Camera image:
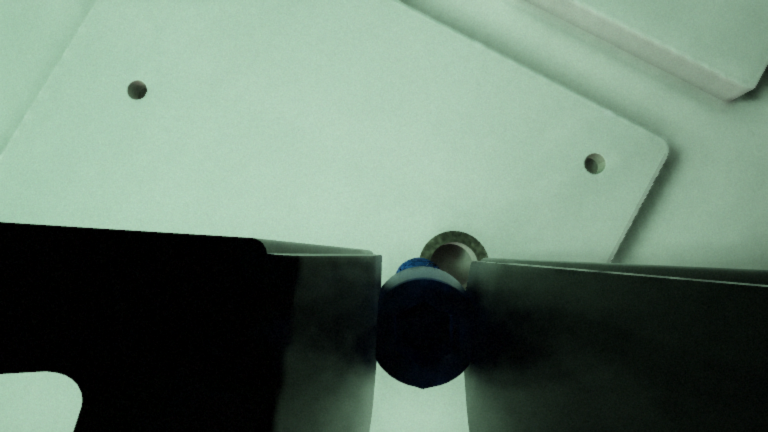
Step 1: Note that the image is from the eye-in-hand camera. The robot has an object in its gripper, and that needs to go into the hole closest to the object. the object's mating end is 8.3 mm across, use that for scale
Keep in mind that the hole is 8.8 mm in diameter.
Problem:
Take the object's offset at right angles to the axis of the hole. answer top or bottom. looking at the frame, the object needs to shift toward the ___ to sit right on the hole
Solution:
top
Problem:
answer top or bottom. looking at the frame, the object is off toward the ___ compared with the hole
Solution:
bottom
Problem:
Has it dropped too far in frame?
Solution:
Yes
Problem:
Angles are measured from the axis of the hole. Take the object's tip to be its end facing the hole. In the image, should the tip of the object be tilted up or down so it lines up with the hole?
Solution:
down
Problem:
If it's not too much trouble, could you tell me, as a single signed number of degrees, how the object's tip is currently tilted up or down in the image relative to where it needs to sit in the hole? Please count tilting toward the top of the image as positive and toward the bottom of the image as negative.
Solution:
+10.1°
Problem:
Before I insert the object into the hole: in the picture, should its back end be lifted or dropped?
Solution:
Lifted
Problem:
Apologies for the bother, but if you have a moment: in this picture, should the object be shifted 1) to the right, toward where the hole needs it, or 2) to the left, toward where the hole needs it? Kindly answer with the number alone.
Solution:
1
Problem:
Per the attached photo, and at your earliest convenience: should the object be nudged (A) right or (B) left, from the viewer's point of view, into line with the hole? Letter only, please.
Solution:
A
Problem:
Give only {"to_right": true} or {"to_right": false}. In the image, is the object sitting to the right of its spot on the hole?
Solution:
{"to_right": false}
